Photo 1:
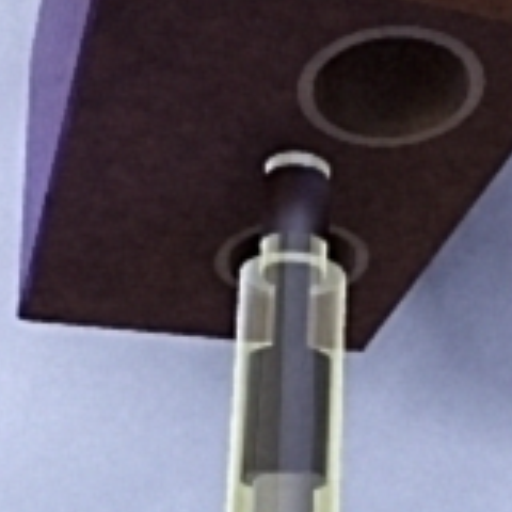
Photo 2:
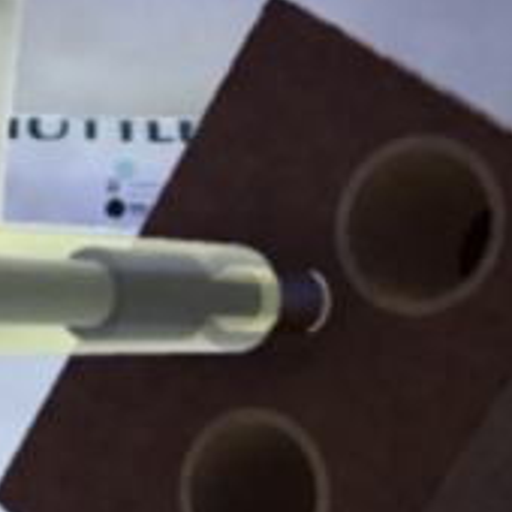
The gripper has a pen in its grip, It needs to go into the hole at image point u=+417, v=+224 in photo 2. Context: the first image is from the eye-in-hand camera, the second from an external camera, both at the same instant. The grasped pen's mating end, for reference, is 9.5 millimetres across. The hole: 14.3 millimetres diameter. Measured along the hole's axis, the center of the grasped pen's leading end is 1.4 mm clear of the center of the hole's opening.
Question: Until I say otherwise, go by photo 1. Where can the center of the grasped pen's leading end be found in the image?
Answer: (297, 168)
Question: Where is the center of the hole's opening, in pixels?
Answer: (391, 90)
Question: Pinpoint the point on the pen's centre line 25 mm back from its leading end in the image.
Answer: (287, 415)
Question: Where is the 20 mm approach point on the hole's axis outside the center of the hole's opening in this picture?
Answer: (412, 282)
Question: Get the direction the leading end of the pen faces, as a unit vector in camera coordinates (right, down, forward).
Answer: [-0.01, -0.93, 0.36]
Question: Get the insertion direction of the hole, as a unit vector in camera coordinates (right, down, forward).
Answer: [-0.11, -0.90, 0.43]
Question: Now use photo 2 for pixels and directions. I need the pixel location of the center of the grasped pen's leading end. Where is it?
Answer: (304, 301)
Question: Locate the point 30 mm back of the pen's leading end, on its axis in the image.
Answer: (98, 294)
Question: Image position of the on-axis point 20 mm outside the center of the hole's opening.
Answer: (322, 194)
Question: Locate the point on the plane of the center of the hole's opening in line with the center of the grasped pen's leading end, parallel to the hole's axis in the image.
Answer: (310, 302)
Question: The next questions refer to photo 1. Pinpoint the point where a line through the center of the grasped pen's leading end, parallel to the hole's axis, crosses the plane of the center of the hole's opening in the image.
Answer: (296, 156)
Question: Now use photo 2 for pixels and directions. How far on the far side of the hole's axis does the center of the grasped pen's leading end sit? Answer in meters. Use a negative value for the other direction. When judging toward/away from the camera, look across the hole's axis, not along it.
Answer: 0.0088
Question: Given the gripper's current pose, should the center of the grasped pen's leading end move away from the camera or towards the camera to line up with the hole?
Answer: Towards
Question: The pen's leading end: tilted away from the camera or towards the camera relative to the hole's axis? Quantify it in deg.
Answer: Towards, 5°
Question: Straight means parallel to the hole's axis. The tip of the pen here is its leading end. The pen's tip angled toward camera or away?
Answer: toward
